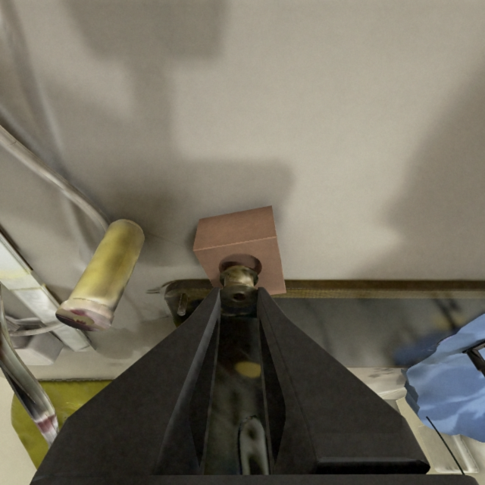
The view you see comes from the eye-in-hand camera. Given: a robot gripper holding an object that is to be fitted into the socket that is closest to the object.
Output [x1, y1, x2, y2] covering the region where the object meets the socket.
[200, 220, 300, 320]
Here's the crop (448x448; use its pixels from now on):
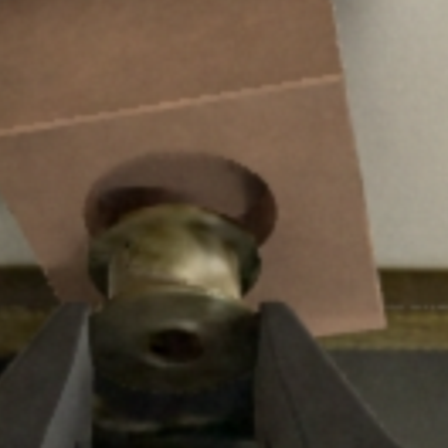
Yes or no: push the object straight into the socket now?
No. Shift the object 0.50 cm toward the viewer. Then push it straight in.
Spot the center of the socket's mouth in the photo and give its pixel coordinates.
(180, 216)
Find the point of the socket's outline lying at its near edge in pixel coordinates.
(180, 150)
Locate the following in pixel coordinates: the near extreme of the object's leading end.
(174, 204)
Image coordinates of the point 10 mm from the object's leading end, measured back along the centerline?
(174, 333)
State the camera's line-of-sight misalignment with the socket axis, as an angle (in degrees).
51
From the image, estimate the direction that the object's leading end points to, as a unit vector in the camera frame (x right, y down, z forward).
[-0.01, -0.69, 0.72]
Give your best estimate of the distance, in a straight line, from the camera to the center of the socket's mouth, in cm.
11.9 cm
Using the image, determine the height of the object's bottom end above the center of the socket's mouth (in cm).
0.27
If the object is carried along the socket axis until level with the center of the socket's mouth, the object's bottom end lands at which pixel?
(174, 242)
